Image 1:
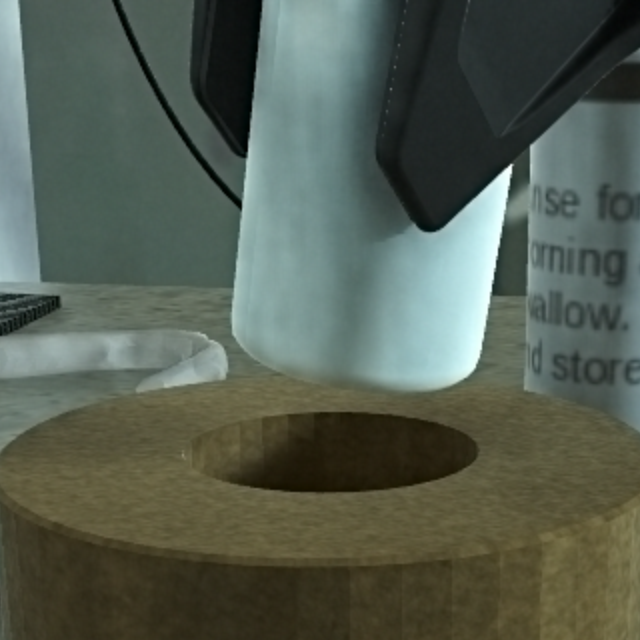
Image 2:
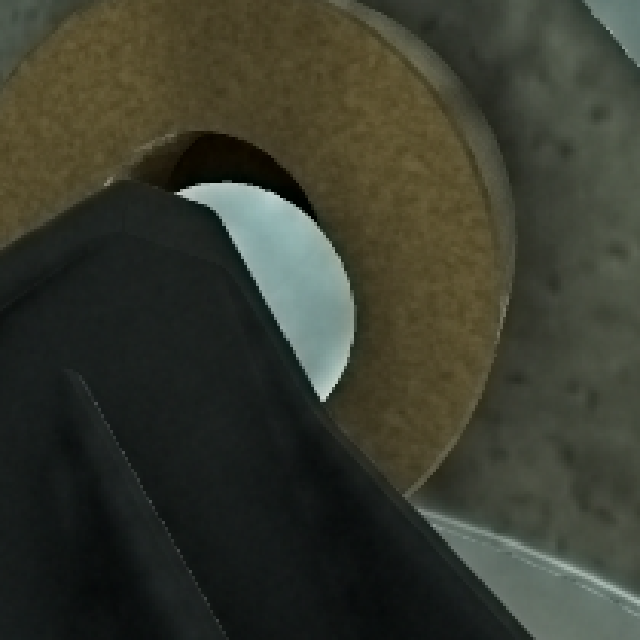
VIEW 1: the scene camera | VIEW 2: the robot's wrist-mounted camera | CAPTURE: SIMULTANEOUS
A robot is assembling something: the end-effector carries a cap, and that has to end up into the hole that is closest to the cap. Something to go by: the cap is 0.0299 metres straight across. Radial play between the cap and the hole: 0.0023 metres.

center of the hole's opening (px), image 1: (332, 448)
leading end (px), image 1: (354, 354)
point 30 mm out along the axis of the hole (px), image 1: (327, 187)
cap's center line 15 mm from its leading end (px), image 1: (370, 232)
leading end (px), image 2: (242, 295)
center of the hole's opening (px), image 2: (201, 259)
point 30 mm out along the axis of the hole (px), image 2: (108, 312)
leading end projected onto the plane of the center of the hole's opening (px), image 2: (263, 279)
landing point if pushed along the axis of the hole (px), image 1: (354, 429)
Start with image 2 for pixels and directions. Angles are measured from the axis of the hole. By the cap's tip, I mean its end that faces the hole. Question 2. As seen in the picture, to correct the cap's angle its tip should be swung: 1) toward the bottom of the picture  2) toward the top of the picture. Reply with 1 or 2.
1
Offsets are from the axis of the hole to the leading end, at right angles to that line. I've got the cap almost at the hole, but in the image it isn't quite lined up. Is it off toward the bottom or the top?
bottom
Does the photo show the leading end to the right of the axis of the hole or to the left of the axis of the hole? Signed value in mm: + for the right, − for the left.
9
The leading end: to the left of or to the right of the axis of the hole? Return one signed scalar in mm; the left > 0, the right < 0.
-9
